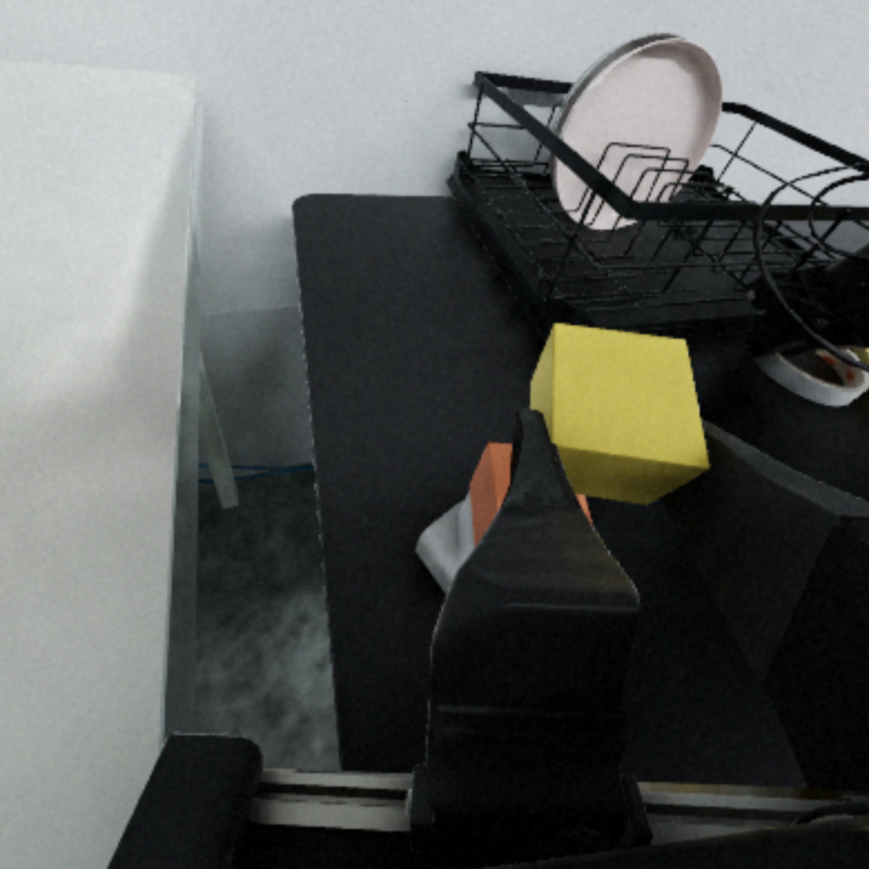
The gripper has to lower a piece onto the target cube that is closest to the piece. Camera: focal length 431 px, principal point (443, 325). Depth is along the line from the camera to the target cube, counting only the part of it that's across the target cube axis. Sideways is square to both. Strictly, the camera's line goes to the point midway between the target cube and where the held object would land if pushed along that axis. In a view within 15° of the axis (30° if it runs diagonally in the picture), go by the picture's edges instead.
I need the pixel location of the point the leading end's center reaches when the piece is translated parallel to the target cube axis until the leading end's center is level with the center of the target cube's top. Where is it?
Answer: (545, 492)
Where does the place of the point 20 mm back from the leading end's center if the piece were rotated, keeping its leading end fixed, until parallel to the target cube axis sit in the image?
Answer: (612, 399)
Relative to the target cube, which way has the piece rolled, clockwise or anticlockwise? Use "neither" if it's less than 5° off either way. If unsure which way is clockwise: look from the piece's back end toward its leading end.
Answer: clockwise
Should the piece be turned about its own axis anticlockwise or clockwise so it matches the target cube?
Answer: anticlockwise
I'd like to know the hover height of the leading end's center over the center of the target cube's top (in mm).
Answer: 36
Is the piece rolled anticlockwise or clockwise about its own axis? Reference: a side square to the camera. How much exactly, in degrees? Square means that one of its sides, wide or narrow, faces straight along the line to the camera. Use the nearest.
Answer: 34° anticlockwise
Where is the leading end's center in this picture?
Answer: (584, 438)
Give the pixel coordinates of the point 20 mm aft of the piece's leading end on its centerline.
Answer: (604, 412)
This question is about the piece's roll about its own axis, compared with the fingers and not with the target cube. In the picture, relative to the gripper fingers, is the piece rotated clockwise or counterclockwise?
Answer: It's rotated clockwise.
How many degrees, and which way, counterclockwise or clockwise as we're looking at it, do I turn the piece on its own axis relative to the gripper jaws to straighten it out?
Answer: 7 degrees counterclockwise
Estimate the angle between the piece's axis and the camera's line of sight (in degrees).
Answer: 27
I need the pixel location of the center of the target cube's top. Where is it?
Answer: (539, 486)
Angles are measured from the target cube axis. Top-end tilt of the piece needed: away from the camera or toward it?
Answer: The top end needs tilting 15° away from the camera.
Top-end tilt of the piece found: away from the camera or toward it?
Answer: The top end is tilted 15° toward the camera.
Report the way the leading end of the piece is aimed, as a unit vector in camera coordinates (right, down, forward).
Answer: [0.00, 0.57, 0.82]
